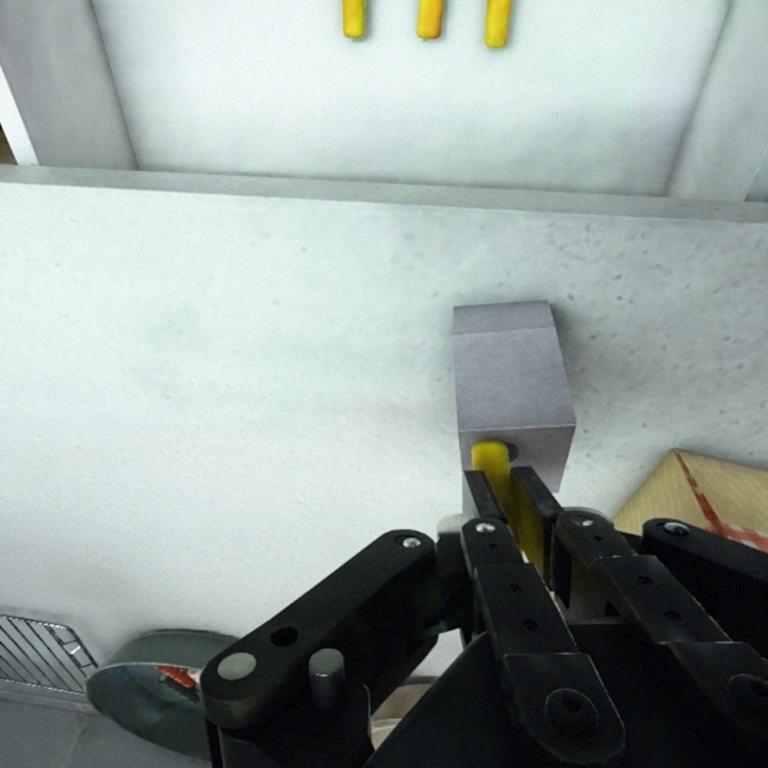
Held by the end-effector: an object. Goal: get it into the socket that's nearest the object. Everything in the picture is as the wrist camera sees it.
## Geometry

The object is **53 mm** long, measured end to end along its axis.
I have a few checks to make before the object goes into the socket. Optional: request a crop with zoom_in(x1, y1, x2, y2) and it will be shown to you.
zoom_in(400, 380, 530, 510)
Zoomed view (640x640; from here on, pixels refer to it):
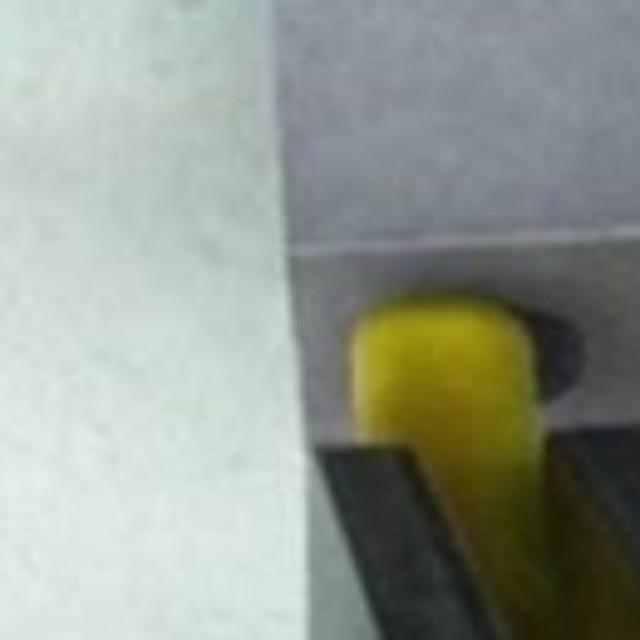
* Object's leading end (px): [438, 314]
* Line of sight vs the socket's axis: 62°
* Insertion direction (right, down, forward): [0.04, -0.80, 0.59]
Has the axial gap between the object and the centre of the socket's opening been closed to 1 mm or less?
Yes
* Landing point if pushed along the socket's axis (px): [437, 309]
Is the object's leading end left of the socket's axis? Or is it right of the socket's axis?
Left
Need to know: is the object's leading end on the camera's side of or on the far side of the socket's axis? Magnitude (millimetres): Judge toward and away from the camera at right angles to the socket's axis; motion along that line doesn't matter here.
Camera's side, 8 mm
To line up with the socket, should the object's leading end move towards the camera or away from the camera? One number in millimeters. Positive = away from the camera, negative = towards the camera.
8
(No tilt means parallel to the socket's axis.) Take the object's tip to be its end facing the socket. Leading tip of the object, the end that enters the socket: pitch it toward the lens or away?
Away
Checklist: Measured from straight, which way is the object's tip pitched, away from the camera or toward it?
The tip is pitched 8° toward the camera.
